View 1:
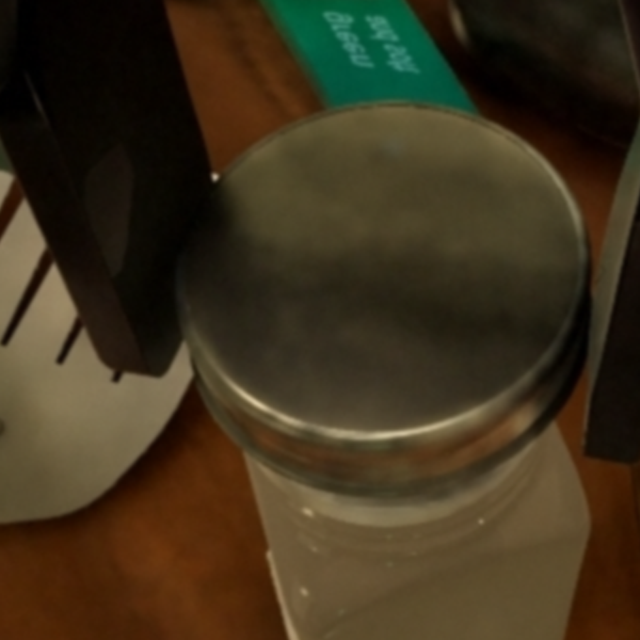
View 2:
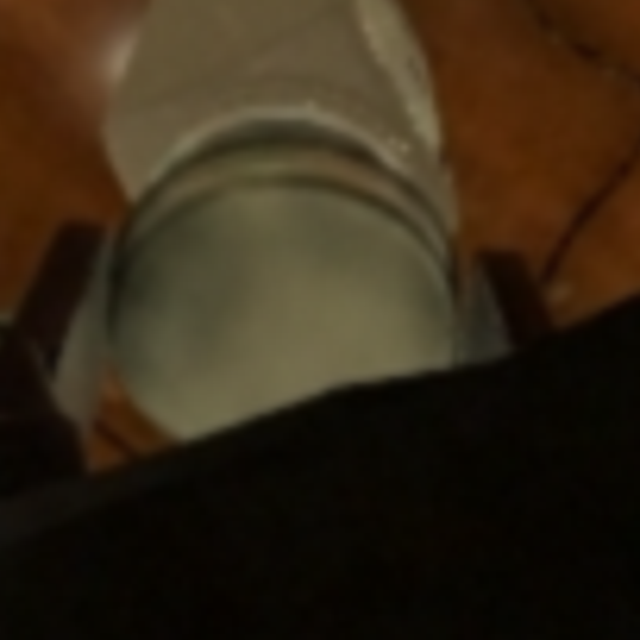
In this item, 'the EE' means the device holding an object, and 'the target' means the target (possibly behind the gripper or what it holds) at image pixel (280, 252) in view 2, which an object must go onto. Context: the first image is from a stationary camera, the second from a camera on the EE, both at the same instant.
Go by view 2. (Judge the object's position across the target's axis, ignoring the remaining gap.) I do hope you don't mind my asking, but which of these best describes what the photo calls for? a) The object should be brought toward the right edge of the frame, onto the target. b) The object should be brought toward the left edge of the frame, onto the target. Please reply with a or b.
b
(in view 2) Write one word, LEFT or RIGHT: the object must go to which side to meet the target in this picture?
LEFT
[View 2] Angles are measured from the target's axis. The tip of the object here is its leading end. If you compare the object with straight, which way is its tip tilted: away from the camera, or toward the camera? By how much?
Toward the camera, 2 degrees
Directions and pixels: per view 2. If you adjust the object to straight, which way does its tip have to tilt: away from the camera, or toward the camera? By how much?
Away from the camera, 2 degrees
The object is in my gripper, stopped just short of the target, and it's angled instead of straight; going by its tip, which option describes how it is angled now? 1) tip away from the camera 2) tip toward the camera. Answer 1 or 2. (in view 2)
2
